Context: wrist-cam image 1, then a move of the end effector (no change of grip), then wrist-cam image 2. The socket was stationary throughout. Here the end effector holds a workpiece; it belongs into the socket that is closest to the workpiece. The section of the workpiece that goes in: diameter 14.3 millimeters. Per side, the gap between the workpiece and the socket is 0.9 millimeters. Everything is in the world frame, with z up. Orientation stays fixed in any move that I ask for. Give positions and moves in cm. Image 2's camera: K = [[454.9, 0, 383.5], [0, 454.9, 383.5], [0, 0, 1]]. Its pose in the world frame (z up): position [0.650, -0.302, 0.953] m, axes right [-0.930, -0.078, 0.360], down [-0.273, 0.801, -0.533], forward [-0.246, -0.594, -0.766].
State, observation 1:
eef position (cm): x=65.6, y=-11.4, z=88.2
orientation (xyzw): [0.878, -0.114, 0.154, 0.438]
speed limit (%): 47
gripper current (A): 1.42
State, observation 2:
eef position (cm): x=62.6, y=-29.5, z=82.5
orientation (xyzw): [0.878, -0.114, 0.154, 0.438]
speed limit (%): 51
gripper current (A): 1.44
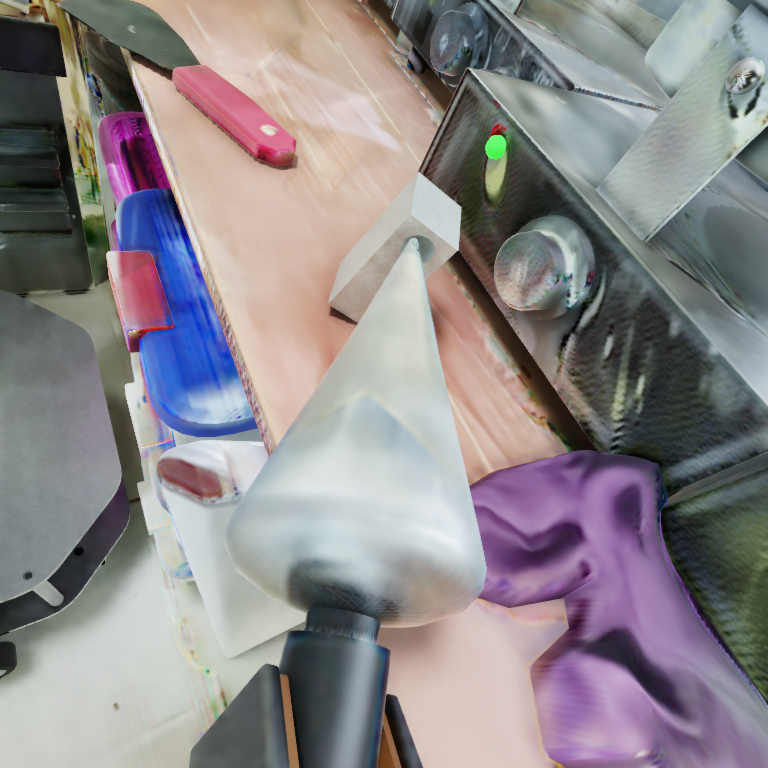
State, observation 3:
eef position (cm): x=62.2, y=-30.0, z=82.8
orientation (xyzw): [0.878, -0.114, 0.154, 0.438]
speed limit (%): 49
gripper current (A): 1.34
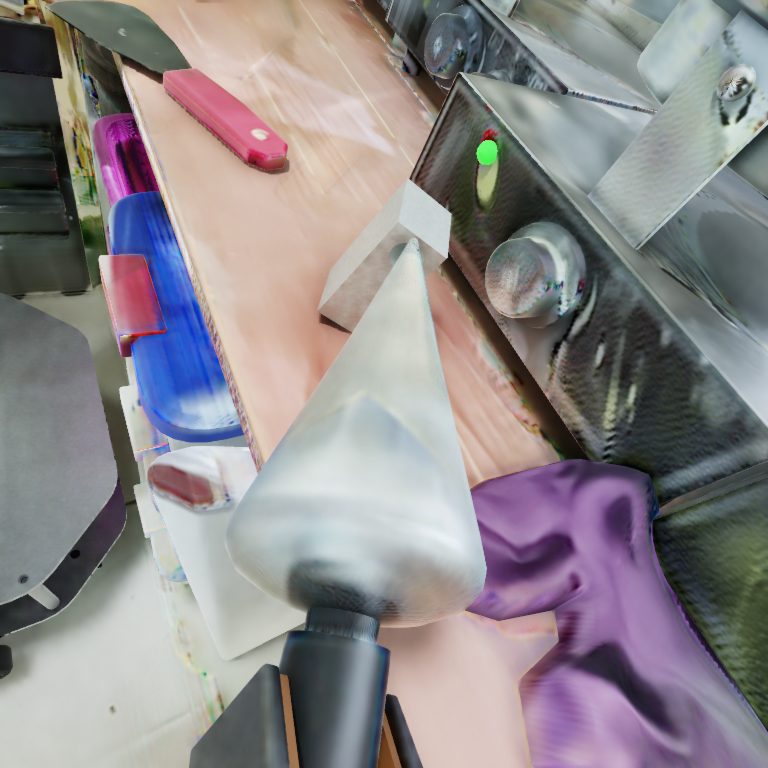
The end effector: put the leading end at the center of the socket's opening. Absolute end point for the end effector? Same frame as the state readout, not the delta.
x=62.1, y=-30.0, z=81.7

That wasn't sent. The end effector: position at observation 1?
x=65.6, y=-11.4, z=88.2
